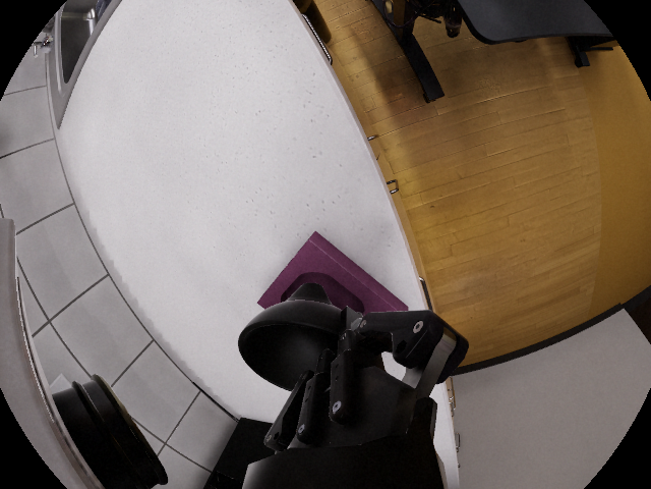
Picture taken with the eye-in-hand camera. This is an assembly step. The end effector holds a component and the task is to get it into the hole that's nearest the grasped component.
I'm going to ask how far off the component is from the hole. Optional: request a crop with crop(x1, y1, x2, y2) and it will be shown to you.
crop(240, 230, 400, 390)
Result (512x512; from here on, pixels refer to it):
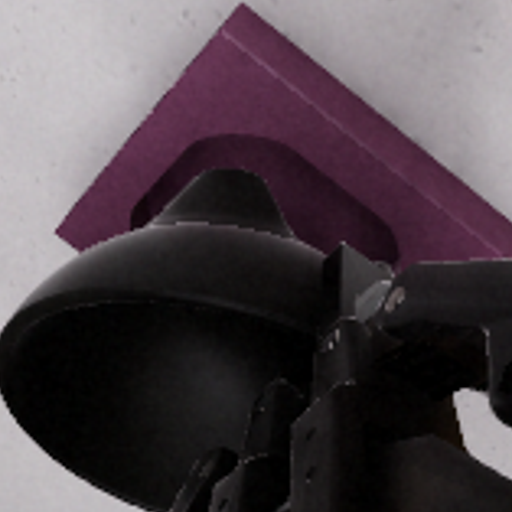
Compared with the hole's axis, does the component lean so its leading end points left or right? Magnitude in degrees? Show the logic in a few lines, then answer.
Leading end at (251, 276)
50 mm back along its center line: (216, 404)
If it were straight, that would be at (201, 394)
The difference has a component of 17.8 px right
At about 3.67 px/mm, that's 17.8 / 3.67 = 4.9 mm
Its rear end leans asin(4.9 / 50) = 6° that way, so its leading end points left
Answer: left, 6°
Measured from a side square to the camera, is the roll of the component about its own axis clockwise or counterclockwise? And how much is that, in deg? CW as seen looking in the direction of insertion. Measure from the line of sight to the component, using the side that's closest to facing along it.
clockwise, 27°
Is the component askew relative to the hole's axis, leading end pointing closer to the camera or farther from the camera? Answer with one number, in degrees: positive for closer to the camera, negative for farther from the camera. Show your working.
Leading end at (251, 276)
50 mm back along its center line: (216, 404)
If it were straight, that would be at (201, 394)
The difference has a component of 4.5 px farther from the camera
At about 2.02 px/mm, that's 4.5 / 2.02 = 2.2 mm
Its rear end leans asin(2.2 / 50) = 3° that way, so its leading end points closer to the camera
Answer: 3
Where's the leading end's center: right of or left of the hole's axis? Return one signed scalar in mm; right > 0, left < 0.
0.5
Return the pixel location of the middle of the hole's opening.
(259, 253)
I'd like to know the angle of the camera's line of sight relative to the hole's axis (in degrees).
44°
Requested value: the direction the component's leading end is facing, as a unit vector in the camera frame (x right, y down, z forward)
[0.17, -0.50, 0.85]
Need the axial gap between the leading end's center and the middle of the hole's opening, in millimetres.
14.7 mm
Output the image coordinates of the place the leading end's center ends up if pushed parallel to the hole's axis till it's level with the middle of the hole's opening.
(263, 246)
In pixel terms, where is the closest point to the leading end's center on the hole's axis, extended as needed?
(247, 282)
